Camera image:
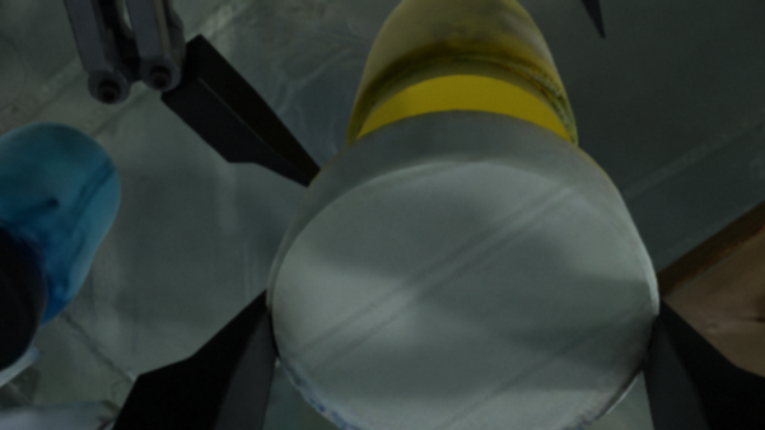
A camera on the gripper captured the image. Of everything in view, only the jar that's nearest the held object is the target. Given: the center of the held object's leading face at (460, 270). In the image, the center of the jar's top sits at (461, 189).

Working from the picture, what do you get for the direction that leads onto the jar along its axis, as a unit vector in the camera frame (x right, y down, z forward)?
[0.04, -0.49, 0.87]
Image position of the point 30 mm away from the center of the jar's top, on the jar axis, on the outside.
(462, 250)
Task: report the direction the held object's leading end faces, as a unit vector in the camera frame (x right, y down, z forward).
[0.05, -0.56, 0.83]
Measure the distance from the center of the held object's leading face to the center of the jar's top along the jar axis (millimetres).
59
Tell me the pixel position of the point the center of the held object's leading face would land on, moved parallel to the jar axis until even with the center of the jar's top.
(458, 140)
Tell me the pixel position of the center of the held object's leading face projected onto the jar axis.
(463, 330)
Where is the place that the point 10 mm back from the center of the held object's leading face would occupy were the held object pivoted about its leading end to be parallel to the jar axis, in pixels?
(460, 301)
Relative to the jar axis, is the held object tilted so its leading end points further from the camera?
No
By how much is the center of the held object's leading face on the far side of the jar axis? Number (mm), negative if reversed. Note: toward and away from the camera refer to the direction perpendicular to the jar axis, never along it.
-12
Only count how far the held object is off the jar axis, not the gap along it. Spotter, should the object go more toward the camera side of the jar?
No
